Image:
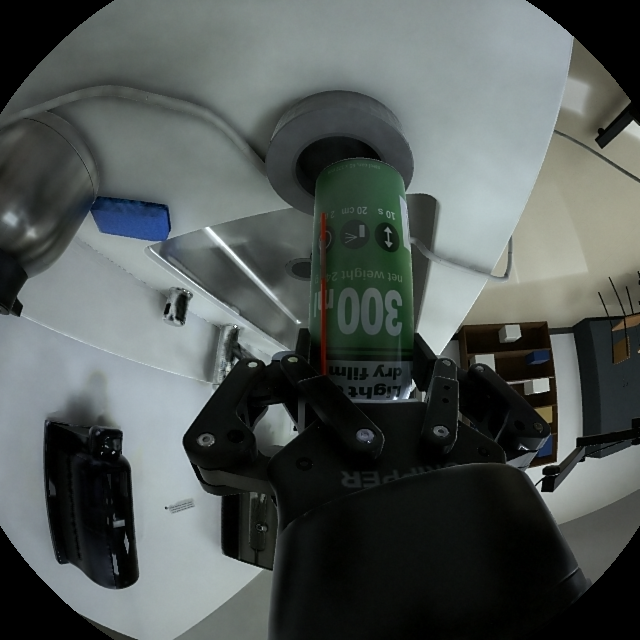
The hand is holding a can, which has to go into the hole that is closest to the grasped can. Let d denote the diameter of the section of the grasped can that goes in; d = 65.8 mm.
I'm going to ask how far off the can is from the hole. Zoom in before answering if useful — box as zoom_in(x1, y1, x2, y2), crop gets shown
zoom_in(210, 60, 570, 420)
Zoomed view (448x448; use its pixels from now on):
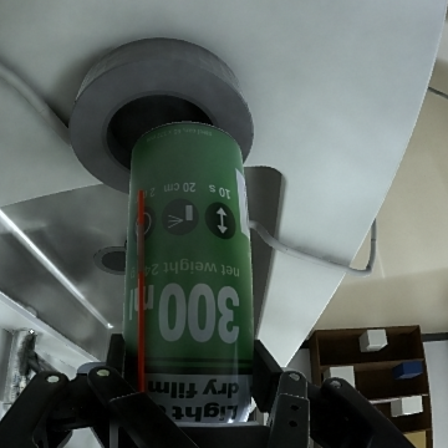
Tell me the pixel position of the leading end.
[186, 154]
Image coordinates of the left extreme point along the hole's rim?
[106, 142]
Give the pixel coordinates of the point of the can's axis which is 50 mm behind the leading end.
[188, 227]
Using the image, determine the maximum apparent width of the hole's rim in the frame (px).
109 px
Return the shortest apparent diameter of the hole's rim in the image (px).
83 px
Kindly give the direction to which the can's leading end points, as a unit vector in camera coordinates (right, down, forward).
[0.04, -0.99, 0.13]
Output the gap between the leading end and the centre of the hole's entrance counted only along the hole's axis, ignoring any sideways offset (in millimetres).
8.6 mm
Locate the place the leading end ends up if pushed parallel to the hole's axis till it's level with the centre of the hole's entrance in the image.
[186, 146]
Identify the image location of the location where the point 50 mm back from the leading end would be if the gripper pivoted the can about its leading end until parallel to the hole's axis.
[189, 216]
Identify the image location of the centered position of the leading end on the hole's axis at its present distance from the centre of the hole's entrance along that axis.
[160, 148]
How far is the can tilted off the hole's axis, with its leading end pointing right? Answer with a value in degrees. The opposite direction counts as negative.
0
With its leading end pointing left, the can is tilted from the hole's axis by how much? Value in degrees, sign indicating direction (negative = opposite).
0
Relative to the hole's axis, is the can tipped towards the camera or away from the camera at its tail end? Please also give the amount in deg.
away, 13 deg
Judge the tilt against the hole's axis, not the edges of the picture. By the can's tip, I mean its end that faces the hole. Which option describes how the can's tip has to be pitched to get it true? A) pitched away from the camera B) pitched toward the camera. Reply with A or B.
A
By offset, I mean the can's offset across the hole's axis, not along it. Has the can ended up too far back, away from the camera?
Yes
